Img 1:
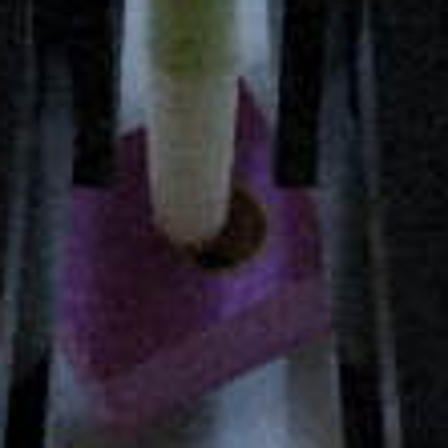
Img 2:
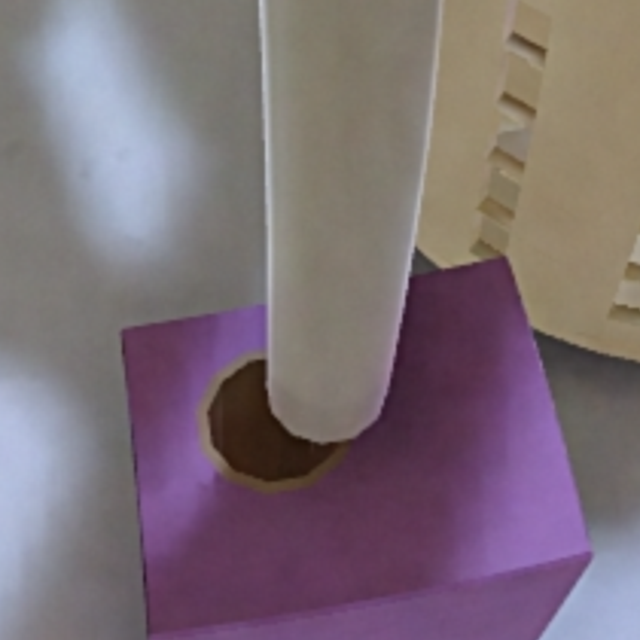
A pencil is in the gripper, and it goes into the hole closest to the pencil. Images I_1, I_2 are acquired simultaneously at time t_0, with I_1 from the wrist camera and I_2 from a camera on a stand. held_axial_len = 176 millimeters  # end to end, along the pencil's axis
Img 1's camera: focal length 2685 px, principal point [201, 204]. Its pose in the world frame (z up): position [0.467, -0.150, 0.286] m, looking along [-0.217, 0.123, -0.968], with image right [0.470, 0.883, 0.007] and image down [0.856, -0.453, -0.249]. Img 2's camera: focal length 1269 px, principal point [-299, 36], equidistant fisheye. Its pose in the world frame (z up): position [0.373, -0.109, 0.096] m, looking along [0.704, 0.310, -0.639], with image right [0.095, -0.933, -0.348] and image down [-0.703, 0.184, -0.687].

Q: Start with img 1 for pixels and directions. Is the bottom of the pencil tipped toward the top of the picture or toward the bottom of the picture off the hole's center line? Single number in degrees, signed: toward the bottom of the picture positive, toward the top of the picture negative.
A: -2

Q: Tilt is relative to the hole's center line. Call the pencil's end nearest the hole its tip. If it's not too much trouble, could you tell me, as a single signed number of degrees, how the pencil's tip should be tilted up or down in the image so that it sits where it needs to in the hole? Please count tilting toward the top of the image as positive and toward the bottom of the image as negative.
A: -2°
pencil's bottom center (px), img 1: [189, 213]
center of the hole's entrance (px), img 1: [221, 227]
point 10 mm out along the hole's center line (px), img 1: [222, 202]
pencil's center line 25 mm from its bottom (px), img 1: [190, 154]
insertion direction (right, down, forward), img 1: [-0.01, 0.25, 0.97]
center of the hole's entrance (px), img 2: [276, 417]
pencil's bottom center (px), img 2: [325, 400]
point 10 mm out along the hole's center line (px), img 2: [279, 338]
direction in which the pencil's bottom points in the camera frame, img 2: [0.33, 0.71, 0.62]
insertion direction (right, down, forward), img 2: [0.35, 0.69, 0.64]
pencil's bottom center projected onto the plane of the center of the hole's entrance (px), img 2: [322, 434]
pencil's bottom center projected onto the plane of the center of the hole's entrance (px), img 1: [189, 224]

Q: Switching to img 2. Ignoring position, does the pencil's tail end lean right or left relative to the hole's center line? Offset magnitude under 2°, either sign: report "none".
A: none
